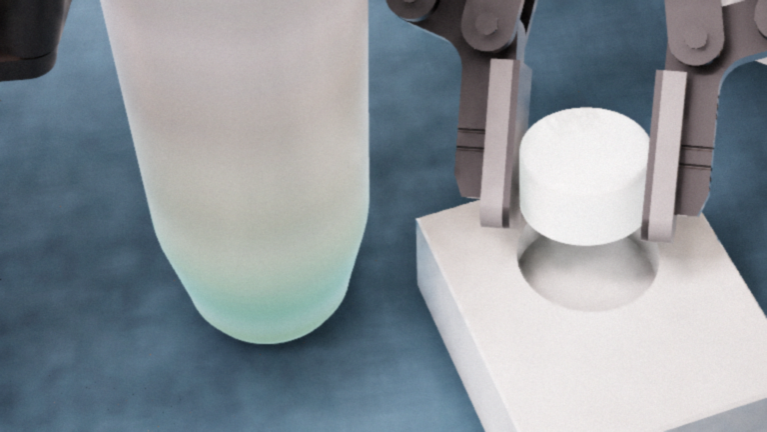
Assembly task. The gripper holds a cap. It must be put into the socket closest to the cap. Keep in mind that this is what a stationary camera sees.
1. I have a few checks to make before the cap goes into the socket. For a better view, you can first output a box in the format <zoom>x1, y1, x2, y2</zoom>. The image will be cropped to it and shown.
<zoom>440, 120, 680, 360</zoom>
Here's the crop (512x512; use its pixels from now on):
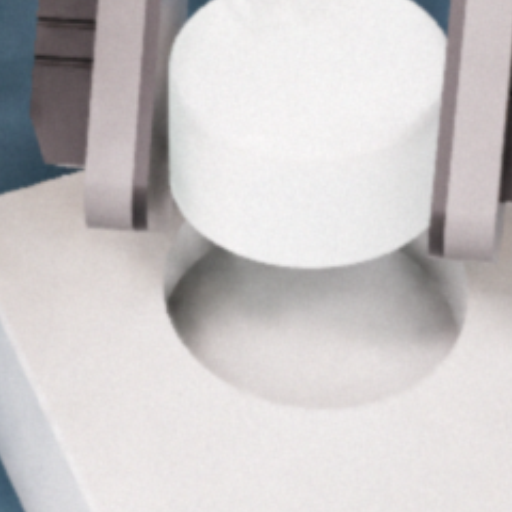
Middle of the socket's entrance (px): (315, 286)
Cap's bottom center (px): (310, 173)
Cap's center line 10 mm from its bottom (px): (310, 103)
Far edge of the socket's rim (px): (326, 169)
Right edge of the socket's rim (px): (468, 301)
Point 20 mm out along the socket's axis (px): (327, 170)
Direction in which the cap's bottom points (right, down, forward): [0.07, 0.74, 0.67]
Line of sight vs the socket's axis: 38°
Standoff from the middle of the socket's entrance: 12.2 mm
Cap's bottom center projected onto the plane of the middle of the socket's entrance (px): (303, 243)
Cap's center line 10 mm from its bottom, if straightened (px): (315, 113)

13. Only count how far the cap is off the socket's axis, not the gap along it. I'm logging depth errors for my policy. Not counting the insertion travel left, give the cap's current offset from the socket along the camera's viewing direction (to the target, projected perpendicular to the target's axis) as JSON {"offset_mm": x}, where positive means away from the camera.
{"offset_mm": 5.9}

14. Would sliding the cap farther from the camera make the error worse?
Yes

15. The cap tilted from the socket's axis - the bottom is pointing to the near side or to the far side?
Near side

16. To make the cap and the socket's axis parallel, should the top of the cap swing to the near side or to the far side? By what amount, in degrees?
8° to the near side

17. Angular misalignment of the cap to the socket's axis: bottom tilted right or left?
Right

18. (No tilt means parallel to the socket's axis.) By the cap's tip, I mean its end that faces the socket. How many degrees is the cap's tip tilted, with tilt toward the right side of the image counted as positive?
4°
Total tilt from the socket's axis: 9°
